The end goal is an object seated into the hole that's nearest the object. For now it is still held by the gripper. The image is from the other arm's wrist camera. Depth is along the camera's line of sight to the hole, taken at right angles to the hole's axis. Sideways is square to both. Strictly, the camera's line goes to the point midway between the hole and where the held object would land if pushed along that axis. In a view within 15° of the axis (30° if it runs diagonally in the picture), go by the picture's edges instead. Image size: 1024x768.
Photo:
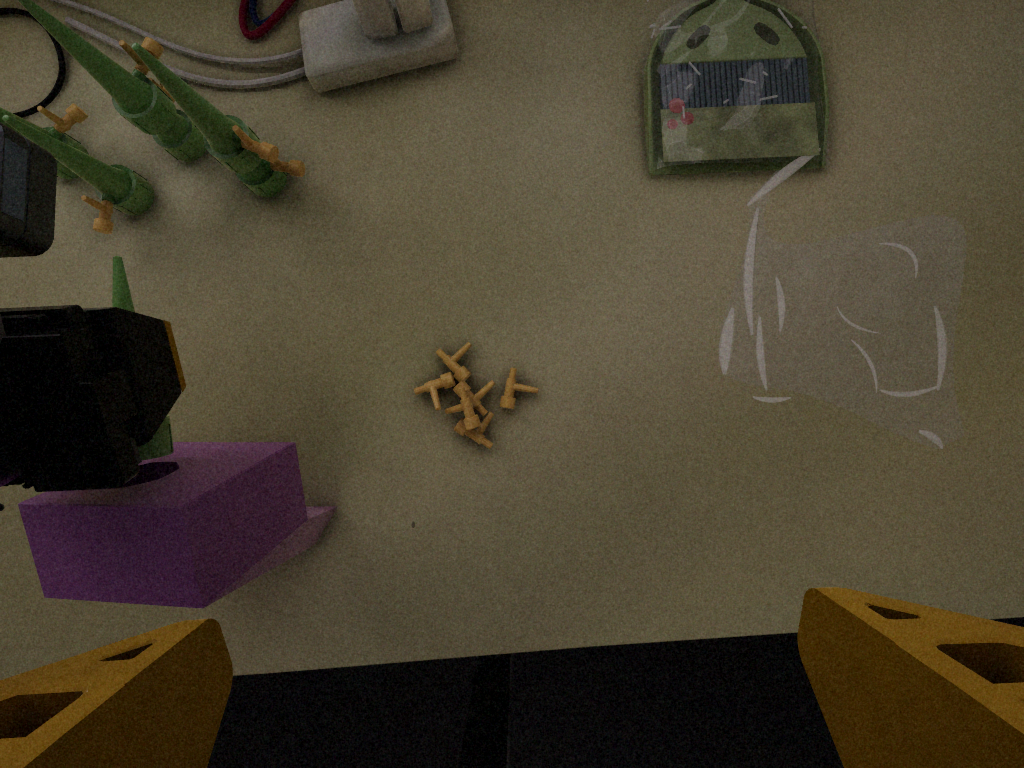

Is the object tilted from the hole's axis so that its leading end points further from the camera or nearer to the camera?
nearer
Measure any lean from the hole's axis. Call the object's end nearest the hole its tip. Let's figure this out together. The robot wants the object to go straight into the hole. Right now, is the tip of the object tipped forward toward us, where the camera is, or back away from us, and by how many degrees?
Forward toward us, 6 degrees.
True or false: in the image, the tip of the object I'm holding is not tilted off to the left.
False
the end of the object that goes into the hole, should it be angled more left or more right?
right
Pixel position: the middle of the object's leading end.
x=140, y=456
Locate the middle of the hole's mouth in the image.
x=139, y=474
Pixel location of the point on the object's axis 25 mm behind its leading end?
x=135, y=409
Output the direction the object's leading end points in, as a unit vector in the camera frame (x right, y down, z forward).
[0.06, 1.00, 0.07]
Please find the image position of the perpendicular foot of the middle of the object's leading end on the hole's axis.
x=136, y=458
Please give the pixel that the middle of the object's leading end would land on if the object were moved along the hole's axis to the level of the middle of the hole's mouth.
x=144, y=472
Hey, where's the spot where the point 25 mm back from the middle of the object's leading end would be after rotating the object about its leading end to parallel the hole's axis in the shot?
x=130, y=410
